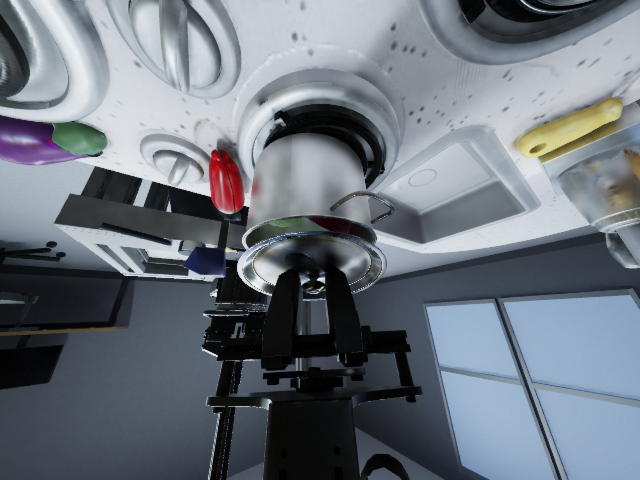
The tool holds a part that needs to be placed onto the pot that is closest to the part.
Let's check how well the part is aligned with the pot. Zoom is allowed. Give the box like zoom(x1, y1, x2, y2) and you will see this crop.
zoom(210, 140, 450, 380)
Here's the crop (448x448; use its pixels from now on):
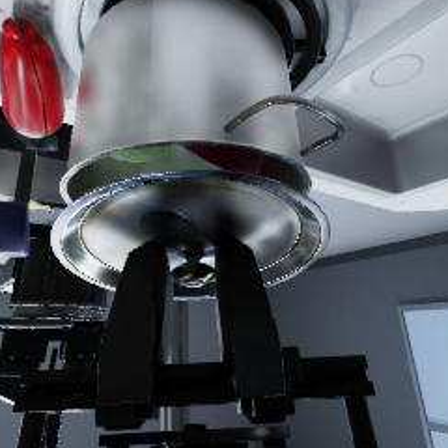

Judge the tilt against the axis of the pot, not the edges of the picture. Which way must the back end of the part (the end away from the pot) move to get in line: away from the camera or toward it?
Away from the camera

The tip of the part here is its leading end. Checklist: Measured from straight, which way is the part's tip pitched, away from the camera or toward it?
The tip is pitched 14.4° away from the camera.

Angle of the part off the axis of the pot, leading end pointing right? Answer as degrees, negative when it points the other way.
+0.1

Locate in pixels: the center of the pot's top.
(188, 200)

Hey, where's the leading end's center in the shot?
(192, 240)

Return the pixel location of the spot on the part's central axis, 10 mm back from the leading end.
(193, 265)

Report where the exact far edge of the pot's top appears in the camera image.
(189, 231)

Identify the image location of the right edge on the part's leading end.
(304, 237)

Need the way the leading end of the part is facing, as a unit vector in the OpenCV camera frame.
[-0.04, -0.81, 0.59]

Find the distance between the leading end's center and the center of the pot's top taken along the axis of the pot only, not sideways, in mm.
15.8

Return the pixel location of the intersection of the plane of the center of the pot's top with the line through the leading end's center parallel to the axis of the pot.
(191, 200)

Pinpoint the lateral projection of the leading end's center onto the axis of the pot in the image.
(188, 240)
